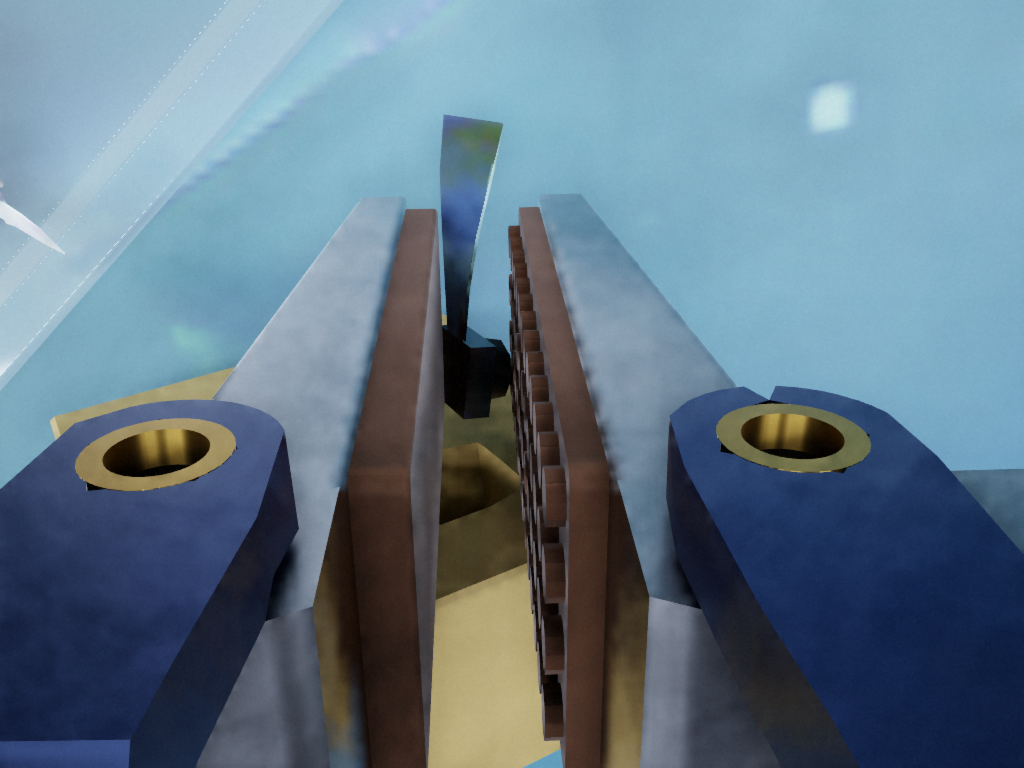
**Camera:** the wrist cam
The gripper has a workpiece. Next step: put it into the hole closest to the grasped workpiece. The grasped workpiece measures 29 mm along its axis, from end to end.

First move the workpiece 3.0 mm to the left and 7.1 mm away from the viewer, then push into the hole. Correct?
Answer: Not yet. That move goes the wrong way. Swing the workpiece's tail end 10.6 degrees to the left and 3.1 degrees toward the viewer, pivoting on its leading end. Shift the workpiece 3.0 mm to the left and 7.1 mm toward the viewer. Then push it straight in.
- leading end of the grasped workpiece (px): (471, 404)
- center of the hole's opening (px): (451, 480)
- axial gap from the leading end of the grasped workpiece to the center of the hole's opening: 4.5 mm
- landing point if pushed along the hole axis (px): (476, 442)
